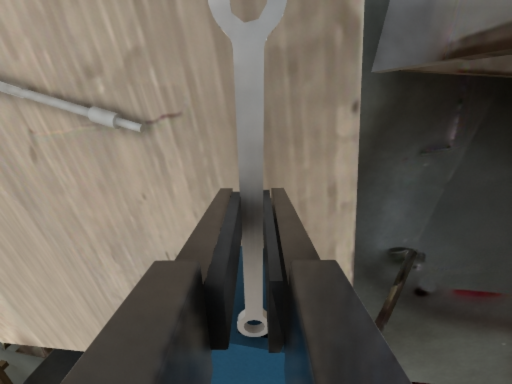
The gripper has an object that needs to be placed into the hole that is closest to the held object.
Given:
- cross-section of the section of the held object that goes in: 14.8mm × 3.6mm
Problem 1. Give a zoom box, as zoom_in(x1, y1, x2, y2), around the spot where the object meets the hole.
zoom_in(190, 220, 340, 370)
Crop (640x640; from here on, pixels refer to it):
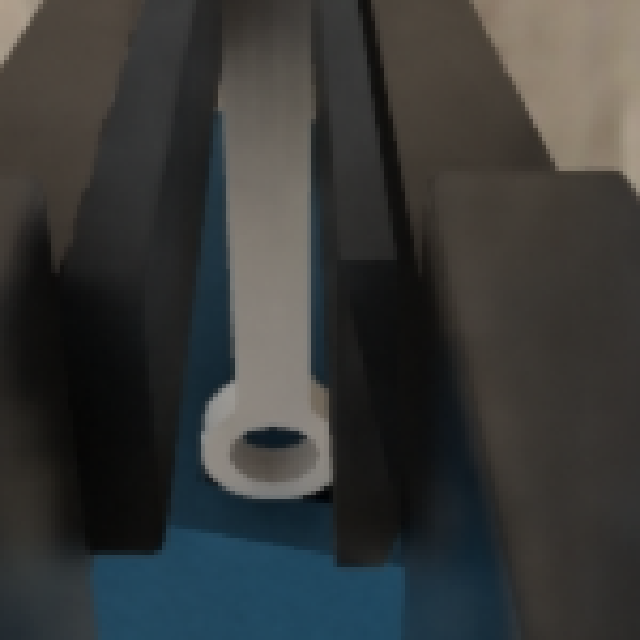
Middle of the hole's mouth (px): (269, 473)
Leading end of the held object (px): (275, 482)
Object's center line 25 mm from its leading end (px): (270, 319)
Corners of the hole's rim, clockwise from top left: (205, 443), (341, 465), (337, 505), (196, 481)
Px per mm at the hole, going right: 9.0
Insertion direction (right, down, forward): [0.00, 0.90, 0.43]
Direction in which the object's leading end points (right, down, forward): [0.01, 0.90, 0.44]
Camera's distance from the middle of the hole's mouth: 12.4 cm
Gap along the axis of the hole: 0.0028 m
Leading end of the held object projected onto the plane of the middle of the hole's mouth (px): (275, 498)
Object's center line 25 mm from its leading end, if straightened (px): (275, 317)

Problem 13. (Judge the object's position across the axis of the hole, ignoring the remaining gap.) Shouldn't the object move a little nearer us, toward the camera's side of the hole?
No

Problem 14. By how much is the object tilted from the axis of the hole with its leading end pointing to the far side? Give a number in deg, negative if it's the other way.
1

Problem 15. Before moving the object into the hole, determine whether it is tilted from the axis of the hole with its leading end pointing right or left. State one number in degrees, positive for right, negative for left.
1

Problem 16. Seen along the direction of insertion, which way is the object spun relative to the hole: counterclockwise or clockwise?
It's spun counterclockwise.

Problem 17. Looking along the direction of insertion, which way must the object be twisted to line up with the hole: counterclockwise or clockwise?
clockwise
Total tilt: 1°
